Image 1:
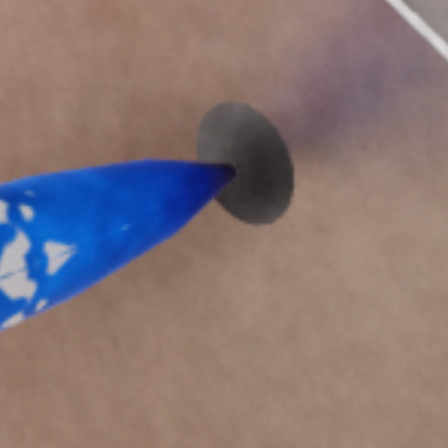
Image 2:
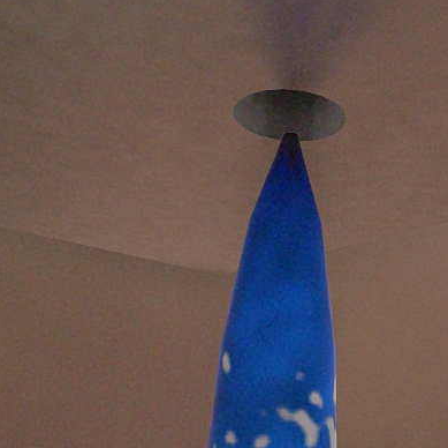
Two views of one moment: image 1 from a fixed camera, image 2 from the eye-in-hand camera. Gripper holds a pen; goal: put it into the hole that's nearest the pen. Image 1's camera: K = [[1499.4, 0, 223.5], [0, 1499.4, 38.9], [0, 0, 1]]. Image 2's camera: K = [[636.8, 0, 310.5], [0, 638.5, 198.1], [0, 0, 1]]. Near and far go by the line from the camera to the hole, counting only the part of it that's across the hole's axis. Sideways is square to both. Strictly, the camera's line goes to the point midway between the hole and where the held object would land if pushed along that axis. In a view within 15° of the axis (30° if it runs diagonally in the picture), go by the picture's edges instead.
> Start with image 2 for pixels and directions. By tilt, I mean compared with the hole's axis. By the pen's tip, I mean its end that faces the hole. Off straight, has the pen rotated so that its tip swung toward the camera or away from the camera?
Away from the camera
